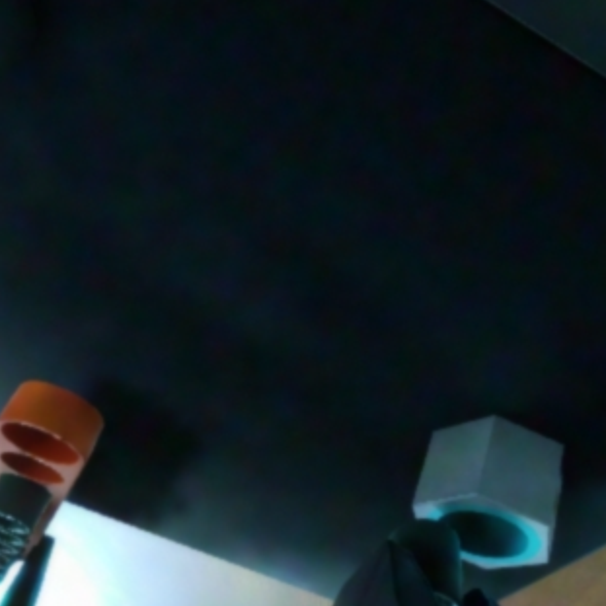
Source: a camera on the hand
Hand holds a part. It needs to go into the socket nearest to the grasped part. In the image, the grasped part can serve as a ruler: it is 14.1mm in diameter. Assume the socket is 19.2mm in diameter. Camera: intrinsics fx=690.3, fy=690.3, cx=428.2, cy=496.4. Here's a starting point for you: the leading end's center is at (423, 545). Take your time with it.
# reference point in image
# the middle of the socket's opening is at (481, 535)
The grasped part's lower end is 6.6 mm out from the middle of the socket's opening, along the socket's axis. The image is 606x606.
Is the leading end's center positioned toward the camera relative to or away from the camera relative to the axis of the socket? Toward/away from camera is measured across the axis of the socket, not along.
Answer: toward
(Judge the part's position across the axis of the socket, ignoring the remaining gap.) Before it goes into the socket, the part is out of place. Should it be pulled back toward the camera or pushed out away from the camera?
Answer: Pushed out
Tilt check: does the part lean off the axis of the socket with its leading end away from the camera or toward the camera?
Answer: away
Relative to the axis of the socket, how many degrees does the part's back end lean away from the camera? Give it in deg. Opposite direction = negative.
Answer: -26
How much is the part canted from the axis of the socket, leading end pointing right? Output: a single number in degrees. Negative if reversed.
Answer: -12
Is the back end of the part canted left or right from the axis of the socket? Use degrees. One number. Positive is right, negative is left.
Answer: 12
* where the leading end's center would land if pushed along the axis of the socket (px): (431, 516)
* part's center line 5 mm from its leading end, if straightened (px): (417, 568)
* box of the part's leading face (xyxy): [386, 516, 459, 572]
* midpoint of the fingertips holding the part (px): (416, 595)
